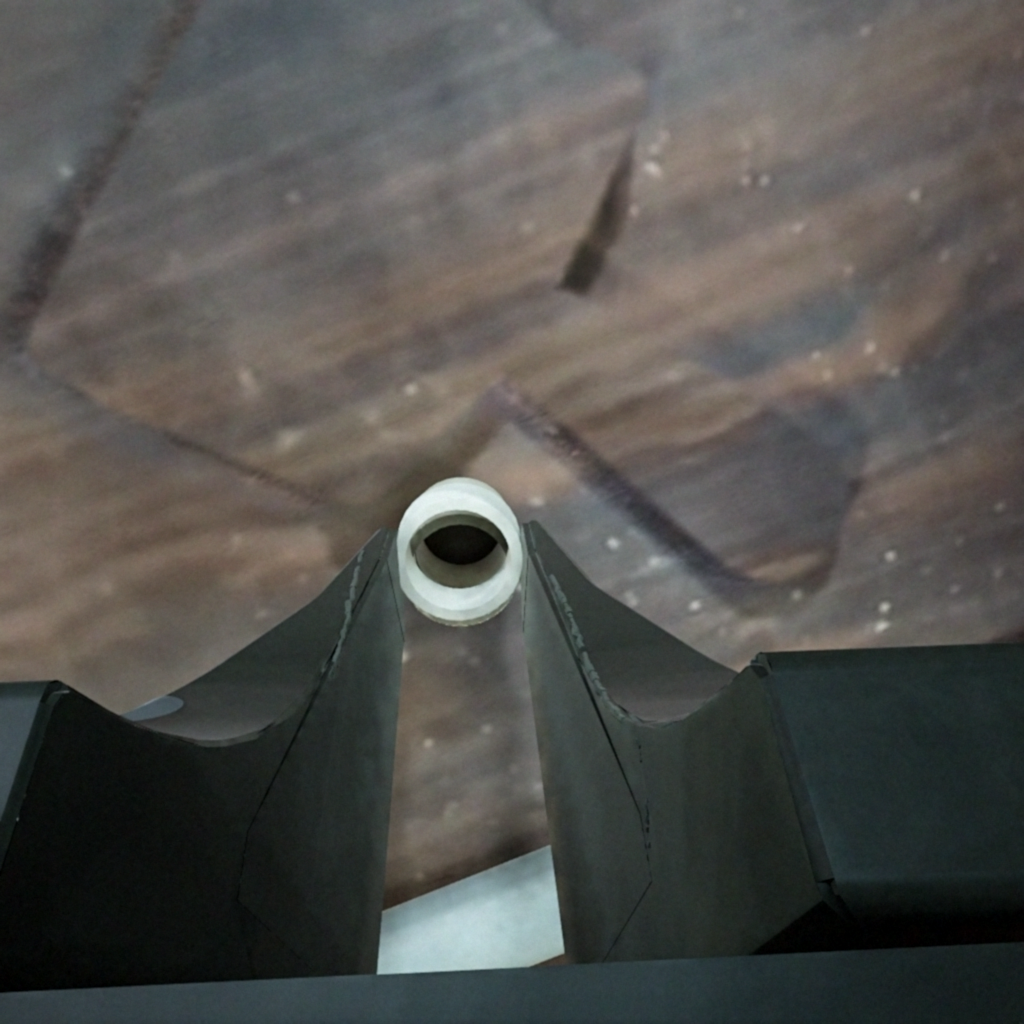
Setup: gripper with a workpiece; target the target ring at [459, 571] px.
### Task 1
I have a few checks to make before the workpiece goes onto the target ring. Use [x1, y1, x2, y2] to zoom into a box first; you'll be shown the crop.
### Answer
[280, 410, 600, 730]
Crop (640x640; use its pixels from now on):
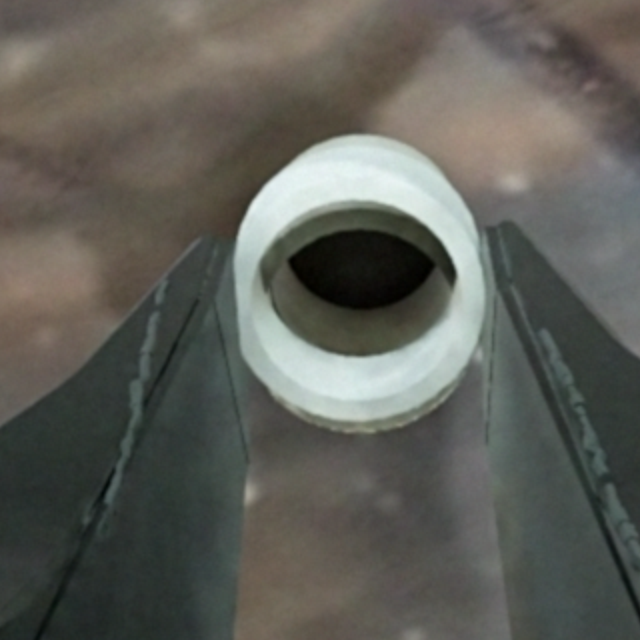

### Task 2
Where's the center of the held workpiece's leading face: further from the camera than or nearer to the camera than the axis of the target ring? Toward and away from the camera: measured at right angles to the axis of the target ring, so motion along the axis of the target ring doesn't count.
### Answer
Nearer

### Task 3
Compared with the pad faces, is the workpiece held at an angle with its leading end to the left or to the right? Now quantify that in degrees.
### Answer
0 degrees

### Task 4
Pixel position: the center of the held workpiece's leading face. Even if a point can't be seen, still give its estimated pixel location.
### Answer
[359, 264]

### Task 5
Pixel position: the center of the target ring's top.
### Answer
[359, 322]

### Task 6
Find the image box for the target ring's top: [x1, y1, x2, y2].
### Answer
[240, 206, 479, 432]

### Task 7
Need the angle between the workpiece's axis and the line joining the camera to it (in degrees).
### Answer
17

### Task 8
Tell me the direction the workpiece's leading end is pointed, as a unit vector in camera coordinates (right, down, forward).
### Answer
[-0.04, -0.26, 0.96]

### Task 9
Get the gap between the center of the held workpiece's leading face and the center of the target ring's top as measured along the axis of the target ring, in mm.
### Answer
2.3

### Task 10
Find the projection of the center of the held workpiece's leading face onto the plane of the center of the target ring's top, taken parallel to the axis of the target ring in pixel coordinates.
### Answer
[359, 257]
